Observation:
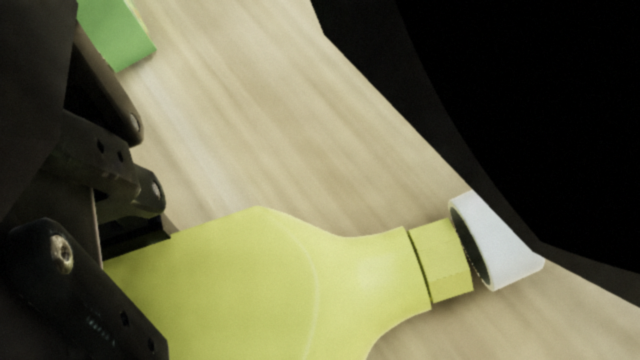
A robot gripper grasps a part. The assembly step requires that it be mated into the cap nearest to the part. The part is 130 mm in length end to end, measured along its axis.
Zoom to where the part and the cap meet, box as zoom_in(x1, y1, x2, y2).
zoom_in(280, 20, 620, 360)
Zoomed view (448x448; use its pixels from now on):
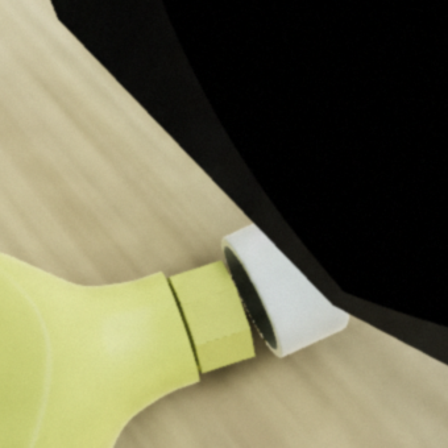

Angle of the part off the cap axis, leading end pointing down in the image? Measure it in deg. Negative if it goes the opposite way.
6

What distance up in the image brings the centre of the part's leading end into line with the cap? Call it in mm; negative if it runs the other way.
0.6
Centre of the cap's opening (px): (250, 297)
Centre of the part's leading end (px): (235, 307)
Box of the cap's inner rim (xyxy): [224, 245, 278, 349]
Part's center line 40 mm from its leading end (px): (52, 369)
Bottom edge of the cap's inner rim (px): (277, 349)
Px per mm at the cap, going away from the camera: 0.7
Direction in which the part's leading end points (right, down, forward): [0.95, -0.32, -0.02]
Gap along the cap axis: 3.4 mm
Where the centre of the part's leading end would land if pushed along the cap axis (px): (250, 300)
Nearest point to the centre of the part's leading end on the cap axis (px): (235, 304)
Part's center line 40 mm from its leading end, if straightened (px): (60, 389)
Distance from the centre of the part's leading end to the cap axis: 2.2 mm
